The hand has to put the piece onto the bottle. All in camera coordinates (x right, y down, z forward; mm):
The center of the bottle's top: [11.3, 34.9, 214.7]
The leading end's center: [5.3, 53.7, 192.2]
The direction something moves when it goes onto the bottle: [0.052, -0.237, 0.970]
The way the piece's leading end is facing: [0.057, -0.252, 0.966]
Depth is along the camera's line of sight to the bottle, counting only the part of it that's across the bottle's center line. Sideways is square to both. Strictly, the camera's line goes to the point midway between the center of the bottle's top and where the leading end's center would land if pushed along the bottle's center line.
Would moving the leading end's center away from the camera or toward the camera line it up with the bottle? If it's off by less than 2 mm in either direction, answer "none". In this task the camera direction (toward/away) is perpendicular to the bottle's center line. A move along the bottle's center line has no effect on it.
toward
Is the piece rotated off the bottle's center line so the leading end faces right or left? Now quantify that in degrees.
0°
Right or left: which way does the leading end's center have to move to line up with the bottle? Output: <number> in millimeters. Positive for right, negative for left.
4
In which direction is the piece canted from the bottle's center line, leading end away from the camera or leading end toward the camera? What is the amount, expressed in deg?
1° toward
